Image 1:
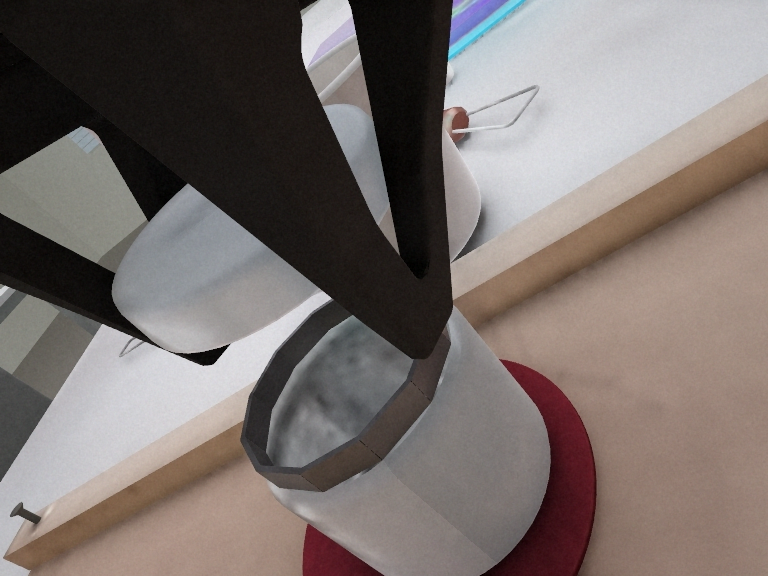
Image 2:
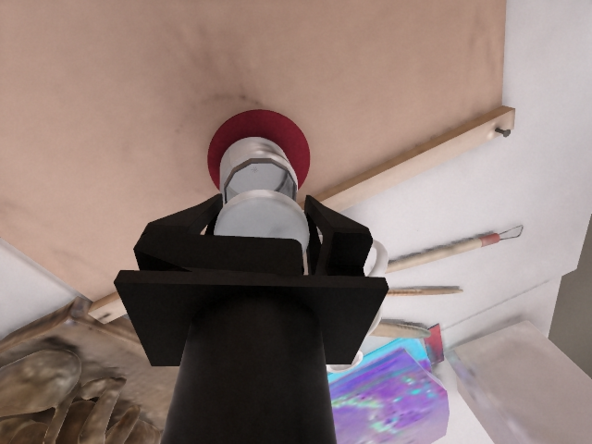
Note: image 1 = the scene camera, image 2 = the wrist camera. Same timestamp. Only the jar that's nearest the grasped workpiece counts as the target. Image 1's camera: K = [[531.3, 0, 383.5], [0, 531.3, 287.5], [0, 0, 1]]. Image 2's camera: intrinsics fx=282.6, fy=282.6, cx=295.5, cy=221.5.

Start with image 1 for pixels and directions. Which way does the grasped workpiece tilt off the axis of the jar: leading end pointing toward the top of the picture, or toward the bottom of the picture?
Down
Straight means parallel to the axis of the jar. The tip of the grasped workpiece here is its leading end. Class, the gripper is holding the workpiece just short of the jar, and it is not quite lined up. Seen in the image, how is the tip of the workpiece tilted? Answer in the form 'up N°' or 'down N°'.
down 4°
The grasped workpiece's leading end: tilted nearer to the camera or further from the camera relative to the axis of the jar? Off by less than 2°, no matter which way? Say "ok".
Further
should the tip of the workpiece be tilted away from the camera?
no
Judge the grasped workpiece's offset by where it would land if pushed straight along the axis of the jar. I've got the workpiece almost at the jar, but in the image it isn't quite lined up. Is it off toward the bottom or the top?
top
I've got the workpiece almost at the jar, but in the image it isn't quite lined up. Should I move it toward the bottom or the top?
bottom
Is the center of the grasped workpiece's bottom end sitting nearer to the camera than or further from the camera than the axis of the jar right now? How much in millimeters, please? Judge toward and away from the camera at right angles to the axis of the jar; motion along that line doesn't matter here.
Further, 3.7 mm
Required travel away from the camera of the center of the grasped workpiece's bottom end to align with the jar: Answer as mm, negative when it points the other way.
-3.7
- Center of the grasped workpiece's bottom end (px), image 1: x=267, y=234
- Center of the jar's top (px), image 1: x=331, y=362
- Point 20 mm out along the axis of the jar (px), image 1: x=270, y=305
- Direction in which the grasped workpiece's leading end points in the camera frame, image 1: [0.48, 0.67, 0.57]
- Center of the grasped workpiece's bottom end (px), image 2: x=262, y=230
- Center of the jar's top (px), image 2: x=261, y=196
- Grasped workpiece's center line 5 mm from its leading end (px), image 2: x=262, y=235
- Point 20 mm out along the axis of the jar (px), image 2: x=264, y=209
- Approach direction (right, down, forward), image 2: [-0.22, -0.53, 0.82]
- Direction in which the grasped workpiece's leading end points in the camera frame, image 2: [-0.07, -0.52, 0.85]
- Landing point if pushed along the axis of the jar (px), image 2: x=257, y=208
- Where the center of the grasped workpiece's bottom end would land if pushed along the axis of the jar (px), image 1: x=356, y=325
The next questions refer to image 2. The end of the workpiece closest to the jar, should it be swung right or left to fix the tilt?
It should be swung left.
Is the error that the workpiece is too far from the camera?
Yes
